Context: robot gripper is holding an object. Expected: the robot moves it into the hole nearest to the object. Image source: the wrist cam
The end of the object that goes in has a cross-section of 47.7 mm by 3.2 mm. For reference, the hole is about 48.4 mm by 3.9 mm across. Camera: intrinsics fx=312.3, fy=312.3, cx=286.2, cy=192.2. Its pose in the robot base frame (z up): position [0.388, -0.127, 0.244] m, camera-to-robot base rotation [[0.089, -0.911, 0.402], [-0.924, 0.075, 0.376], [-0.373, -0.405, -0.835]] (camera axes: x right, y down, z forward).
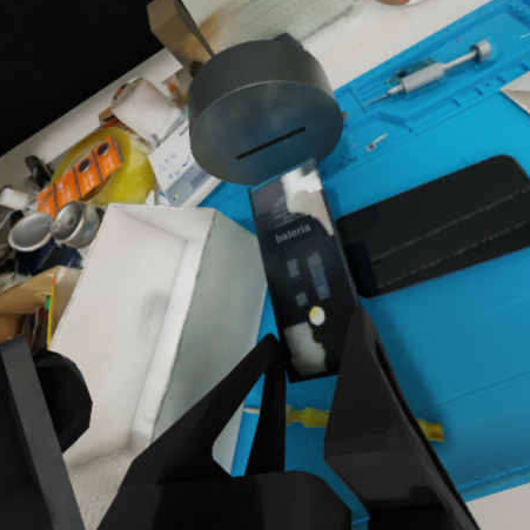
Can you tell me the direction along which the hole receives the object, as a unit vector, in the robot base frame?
[0.95, 0.31, 0.00]

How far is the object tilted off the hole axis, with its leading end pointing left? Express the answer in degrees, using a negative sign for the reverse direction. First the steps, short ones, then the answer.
Leading end at [279, 173]
50 mm back along its center line: [300, 254]
If it were straight, that would be at [297, 251]
The difference has a component of 2.4 px right
At about 1.88 px/mm, that's 2.4 / 1.88 = 1.3 mm
Its back end leans asin(1.3 / 50) = 1° that way, so its leading end points left
=> +1

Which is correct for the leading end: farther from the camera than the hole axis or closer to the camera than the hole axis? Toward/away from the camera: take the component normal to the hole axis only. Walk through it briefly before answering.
Leading end at [279, 173], hole at [269, 143]
Gap along the axis ≈ 20.1 mm
Pushed straight in, it lands at [273, 148]
Its miss has a component of 4.8 px farther from the camera
Scale that way ≈ 1.01 px/mm
Offset = 4.8 / 1.01 = 4.8 mm
=> farther

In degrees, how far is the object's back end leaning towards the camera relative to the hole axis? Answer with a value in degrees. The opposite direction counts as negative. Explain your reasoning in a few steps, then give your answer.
If it were straight, the object would be seen about 56° from end-on
It's seen about 65° from end-on
Its back end leans 65 - 56 = 9° farther from the camera, so its leading end points closer to the camera
=> -9

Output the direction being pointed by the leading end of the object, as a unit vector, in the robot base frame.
[0.95, 0.29, 0.15]

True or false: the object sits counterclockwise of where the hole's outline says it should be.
True.

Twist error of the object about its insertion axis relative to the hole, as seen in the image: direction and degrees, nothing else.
counterclockwise 9°
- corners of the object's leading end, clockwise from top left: [247, 187], [311, 156], [313, 158], [250, 188]
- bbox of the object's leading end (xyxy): [247, 156, 313, 188]
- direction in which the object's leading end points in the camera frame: [-0.24, -0.90, 0.37]
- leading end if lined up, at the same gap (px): [275, 170]
